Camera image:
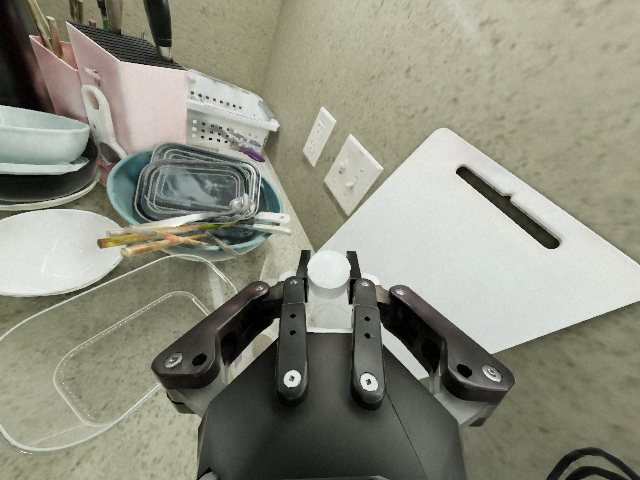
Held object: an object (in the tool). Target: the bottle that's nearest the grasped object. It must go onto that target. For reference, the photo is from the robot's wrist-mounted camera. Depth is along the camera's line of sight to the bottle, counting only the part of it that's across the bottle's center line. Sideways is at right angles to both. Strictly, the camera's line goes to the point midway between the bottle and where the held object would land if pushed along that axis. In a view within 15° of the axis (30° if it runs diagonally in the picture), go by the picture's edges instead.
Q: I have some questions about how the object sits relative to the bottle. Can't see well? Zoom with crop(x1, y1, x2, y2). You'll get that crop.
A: crop(280, 240, 390, 350)
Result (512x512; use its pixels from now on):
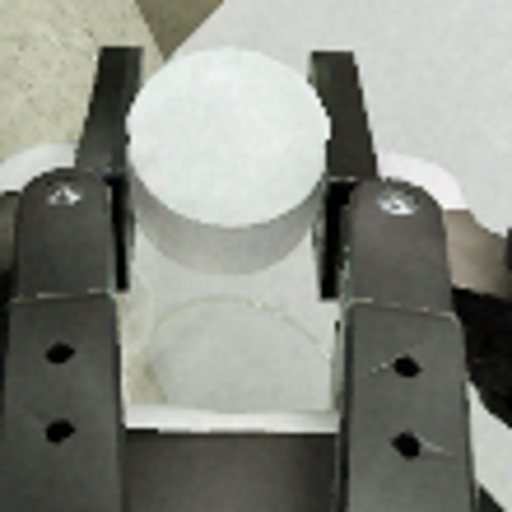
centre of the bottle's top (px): [94, 297]
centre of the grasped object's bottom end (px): [224, 184]
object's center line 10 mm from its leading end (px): [226, 154]
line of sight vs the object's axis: 27 deg
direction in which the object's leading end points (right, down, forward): [0.00, 0.61, 0.79]
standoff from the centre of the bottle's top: 38 mm
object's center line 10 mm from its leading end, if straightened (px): [255, 151]
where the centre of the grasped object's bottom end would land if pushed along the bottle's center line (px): [127, 289]
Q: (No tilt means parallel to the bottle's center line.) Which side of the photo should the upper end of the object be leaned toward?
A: The right.
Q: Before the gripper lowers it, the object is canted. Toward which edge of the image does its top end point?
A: Left
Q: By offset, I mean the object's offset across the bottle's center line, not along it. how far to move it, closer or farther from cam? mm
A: closer, 6 mm
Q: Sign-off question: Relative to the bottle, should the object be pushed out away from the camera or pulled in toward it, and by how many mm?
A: In toward the camera, 6 mm
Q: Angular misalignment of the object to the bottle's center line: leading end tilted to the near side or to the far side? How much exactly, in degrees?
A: 22 deg to the far side
